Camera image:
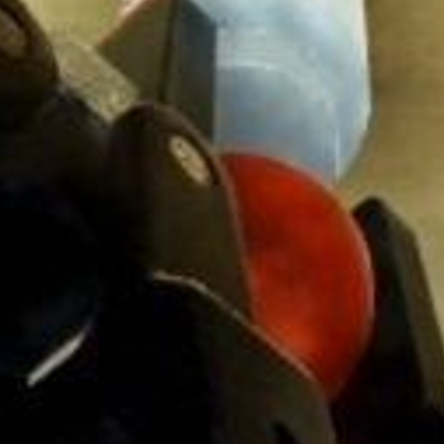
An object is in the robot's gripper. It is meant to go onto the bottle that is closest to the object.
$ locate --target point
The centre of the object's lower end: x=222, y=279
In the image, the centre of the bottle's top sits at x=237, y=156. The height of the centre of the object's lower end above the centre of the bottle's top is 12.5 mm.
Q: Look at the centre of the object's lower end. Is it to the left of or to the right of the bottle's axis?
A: left
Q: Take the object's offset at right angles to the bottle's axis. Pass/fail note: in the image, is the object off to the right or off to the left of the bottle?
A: Off to the left
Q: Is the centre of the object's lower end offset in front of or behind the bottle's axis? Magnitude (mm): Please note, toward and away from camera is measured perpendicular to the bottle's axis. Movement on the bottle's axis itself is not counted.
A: 7 mm behind
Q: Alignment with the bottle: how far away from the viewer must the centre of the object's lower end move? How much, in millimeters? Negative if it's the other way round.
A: -7
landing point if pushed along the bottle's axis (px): x=226, y=213
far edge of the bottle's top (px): x=232, y=244
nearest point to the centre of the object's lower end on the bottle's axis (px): x=234, y=218
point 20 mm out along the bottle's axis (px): x=232, y=262
